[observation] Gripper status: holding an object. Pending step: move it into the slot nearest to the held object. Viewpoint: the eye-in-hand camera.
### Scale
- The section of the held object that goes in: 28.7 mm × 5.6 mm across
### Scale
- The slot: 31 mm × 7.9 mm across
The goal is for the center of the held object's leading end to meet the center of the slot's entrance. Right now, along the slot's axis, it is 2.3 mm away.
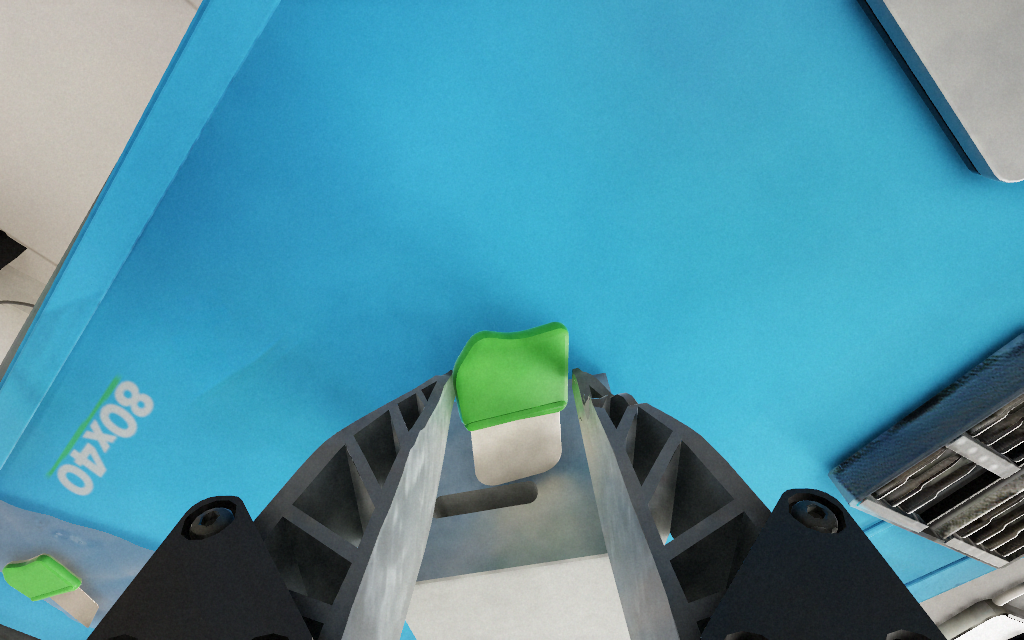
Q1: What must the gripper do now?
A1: Tilt the object's back end 9.4 deg left and 2.7 deg to the far side, pivoting on its leading end. Turn it 16.9 deg clockwise, as seen from its back end. Shift the object 12 mm left. Then push it straight in.
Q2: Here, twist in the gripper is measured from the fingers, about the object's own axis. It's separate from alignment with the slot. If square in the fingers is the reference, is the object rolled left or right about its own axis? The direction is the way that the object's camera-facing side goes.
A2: right
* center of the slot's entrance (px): (483, 499)
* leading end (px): (520, 478)
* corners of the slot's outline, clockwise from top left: (433, 497), (537, 479), (538, 501), (429, 519)
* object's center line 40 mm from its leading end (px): (510, 358)
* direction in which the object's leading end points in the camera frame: [0.07, 0.88, 0.47]
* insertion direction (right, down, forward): [0.24, 0.86, 0.46]
